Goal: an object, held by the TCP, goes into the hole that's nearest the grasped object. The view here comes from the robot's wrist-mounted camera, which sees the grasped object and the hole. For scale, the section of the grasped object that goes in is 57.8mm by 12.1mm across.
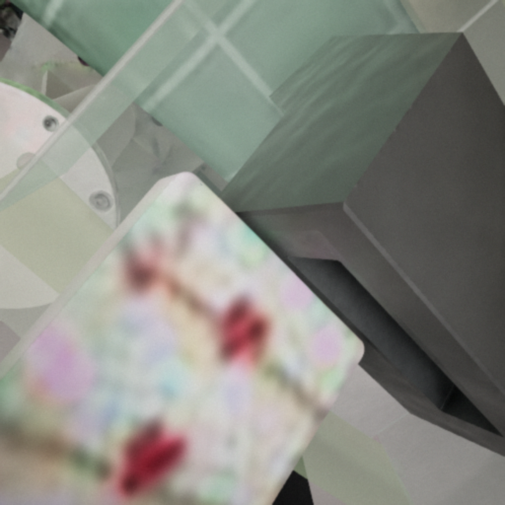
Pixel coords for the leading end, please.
x=274, y=263
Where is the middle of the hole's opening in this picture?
x=400, y=351
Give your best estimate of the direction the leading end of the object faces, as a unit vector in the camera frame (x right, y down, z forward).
[0.58, -0.77, 0.25]
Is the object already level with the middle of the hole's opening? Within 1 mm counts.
yes
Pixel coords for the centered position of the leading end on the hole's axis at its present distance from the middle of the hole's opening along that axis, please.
x=399, y=354
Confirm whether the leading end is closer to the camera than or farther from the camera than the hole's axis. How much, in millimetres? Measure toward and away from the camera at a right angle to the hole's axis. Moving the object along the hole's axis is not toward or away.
6 mm closer
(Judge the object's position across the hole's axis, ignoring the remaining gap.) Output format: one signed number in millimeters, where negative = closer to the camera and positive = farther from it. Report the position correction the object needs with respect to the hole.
6
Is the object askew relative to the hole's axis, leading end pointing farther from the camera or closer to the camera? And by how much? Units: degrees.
1° closer
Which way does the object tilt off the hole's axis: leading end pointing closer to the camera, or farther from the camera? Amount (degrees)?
1° closer
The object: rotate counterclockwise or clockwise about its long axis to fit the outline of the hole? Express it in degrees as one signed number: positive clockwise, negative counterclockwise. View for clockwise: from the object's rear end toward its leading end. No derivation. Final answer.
-1
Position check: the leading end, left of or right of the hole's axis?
left
